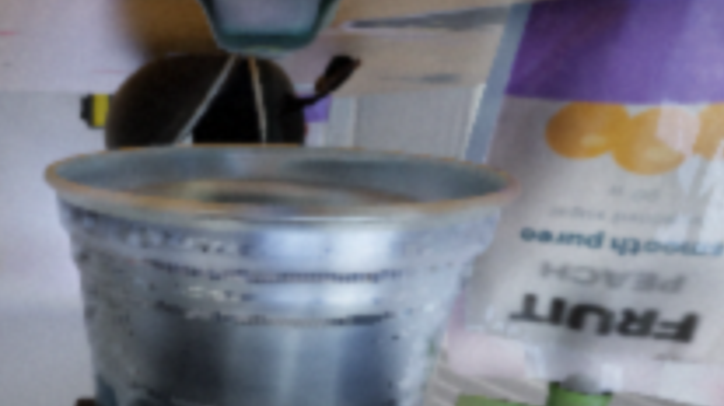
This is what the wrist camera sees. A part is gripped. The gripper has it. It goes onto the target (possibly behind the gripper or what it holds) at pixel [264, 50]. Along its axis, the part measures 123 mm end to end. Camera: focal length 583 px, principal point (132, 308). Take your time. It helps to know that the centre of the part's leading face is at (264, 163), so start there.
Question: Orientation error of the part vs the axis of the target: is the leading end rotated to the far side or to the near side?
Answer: near side

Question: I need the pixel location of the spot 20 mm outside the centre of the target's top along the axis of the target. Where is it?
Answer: (255, 160)

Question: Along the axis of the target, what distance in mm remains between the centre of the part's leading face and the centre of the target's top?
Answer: 21.2 mm

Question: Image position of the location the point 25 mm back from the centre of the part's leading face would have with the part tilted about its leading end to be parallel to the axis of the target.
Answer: (255, 275)

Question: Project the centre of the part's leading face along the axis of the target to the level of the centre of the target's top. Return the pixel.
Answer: (273, 59)
